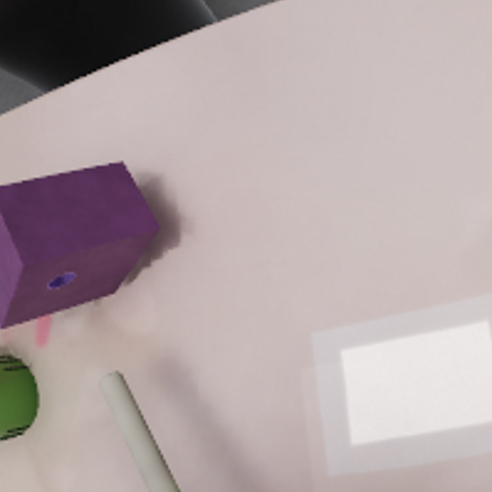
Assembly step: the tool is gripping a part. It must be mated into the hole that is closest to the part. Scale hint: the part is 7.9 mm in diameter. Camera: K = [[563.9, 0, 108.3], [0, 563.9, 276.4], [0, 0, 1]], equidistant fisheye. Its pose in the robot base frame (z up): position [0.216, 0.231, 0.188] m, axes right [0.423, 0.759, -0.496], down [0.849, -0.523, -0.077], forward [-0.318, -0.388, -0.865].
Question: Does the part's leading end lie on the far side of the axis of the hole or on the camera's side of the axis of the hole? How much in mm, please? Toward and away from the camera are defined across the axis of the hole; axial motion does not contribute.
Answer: Unclear from this view: probably between 5.0 mm to the camera's side and 5.0 mm to the far side. A closer look or another angle would help.
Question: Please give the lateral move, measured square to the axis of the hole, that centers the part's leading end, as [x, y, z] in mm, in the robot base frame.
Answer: [0.0, 0.2, 1.7]
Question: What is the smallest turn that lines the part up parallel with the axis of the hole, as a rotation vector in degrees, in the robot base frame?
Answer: [0, 10, -5]
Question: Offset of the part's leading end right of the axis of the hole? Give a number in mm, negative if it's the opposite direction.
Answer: 0.7
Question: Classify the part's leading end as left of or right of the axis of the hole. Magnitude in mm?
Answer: 0.7 mm right
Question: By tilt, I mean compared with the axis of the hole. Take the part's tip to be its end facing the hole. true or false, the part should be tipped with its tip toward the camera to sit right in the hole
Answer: true
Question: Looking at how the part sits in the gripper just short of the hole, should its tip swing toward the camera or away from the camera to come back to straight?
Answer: Its tip should swing 11.0° toward the camera.
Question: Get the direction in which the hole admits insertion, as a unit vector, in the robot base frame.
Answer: [-1.00, 0.00, 0.00]
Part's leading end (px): [109, 378]
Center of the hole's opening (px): [61, 280]
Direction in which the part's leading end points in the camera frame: [-0.40, -0.77, 0.49]
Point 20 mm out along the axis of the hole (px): [87, 336]
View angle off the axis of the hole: 69.8 deg
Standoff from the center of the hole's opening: 34.2 mm
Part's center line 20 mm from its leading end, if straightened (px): [138, 437]
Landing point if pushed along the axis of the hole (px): [64, 281]
